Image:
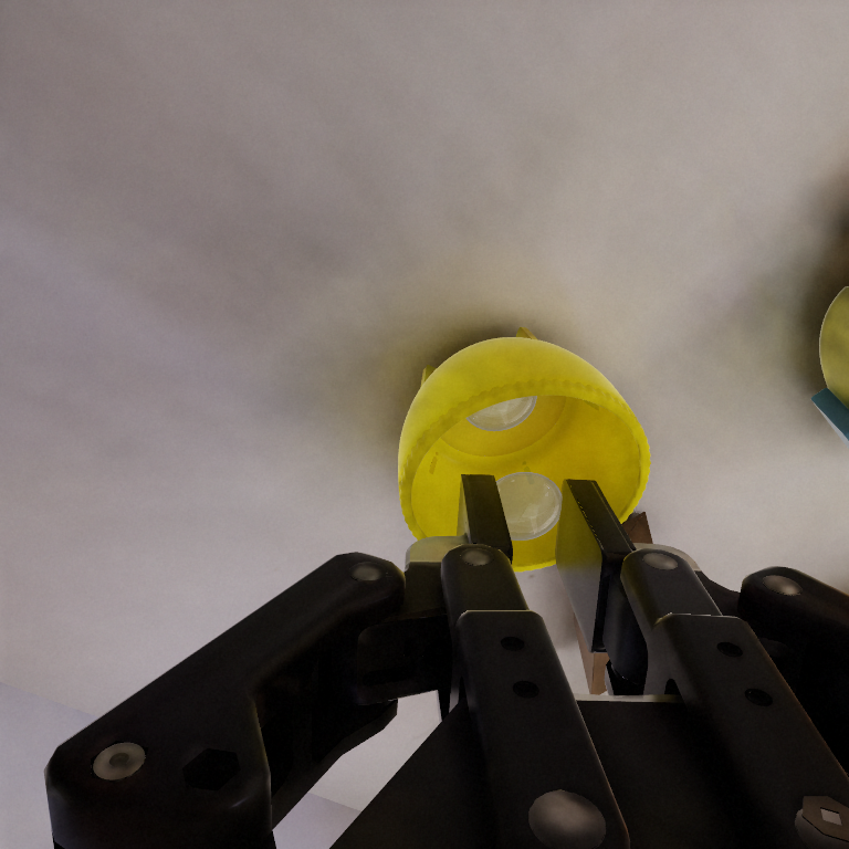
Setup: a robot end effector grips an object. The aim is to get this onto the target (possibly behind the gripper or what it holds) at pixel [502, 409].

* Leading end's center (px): (520, 498)

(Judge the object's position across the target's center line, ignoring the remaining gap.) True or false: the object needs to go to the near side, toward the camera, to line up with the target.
True

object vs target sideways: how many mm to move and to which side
2.6 mm, right

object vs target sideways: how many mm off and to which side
2.6 mm, left
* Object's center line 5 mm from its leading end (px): (522, 514)
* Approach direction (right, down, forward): [-0.12, -0.62, 0.78]
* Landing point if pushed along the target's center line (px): (500, 436)
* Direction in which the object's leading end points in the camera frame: [-0.01, -0.64, 0.77]

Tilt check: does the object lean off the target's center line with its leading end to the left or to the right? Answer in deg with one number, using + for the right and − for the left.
6

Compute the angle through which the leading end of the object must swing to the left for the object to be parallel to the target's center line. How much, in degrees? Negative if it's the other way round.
6
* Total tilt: 6°
